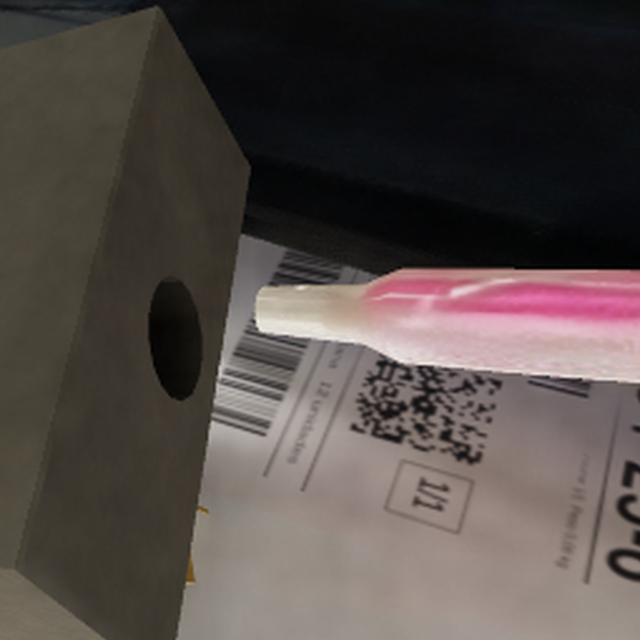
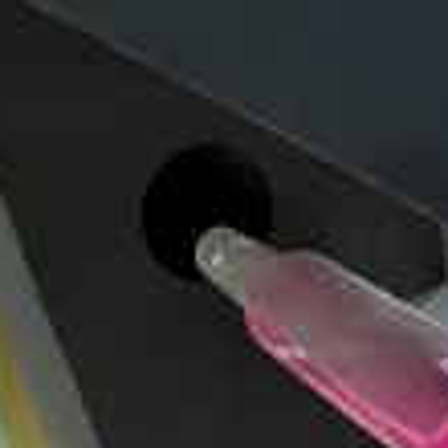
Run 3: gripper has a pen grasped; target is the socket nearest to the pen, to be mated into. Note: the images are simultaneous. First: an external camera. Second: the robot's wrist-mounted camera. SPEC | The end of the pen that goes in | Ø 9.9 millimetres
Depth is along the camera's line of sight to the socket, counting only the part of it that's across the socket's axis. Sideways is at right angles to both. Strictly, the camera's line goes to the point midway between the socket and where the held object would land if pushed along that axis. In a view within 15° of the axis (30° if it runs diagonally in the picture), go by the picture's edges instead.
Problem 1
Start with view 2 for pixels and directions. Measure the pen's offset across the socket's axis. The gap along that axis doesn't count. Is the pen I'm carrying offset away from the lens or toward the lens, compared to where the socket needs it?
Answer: It's offset toward the lens.
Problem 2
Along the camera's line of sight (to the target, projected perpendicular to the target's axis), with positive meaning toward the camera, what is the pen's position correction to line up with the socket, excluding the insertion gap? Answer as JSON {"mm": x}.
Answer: {"mm": -2.9}
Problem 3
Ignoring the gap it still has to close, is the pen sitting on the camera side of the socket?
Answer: Yes
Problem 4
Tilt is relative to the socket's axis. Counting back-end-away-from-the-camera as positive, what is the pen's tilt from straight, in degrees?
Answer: 7 degrees
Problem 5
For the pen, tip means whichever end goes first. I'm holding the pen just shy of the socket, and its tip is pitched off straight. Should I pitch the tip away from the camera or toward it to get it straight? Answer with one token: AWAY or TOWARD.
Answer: AWAY
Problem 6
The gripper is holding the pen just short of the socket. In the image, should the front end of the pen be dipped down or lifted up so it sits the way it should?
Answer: down
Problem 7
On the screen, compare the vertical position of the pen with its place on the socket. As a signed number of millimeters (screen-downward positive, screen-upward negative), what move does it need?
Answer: -2.9 mm
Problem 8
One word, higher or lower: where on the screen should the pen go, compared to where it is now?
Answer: higher
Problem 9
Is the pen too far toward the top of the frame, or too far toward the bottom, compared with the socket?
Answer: Too far toward the bottom
